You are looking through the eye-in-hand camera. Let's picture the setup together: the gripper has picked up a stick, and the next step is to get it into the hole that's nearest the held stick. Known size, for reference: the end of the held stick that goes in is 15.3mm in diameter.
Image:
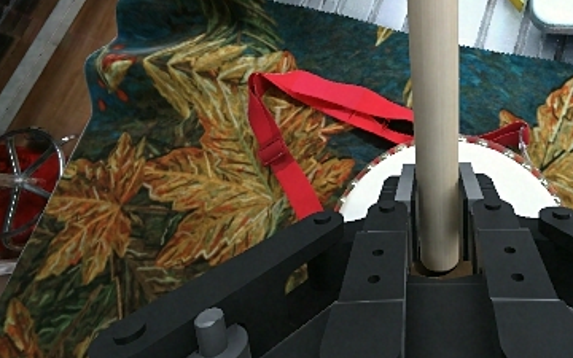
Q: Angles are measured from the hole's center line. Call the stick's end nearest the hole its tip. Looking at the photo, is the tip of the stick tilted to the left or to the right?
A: To the left.

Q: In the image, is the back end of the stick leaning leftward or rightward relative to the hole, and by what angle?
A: Rightward, 6°

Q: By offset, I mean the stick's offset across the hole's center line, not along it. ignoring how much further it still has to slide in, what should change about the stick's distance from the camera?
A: make it farther

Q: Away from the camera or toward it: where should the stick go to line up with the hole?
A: Away from it

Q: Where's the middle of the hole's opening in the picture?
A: (435, 260)

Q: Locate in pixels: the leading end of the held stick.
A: (439, 260)

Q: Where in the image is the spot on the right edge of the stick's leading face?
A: (458, 258)

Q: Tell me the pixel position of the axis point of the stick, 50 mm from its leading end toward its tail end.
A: (436, 143)

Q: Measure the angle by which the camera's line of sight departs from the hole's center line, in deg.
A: 51 degrees

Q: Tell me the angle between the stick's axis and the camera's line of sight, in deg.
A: 51 degrees

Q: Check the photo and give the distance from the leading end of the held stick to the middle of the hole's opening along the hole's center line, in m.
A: 0.002 m

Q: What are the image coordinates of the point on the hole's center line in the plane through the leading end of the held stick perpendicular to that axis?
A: (435, 256)
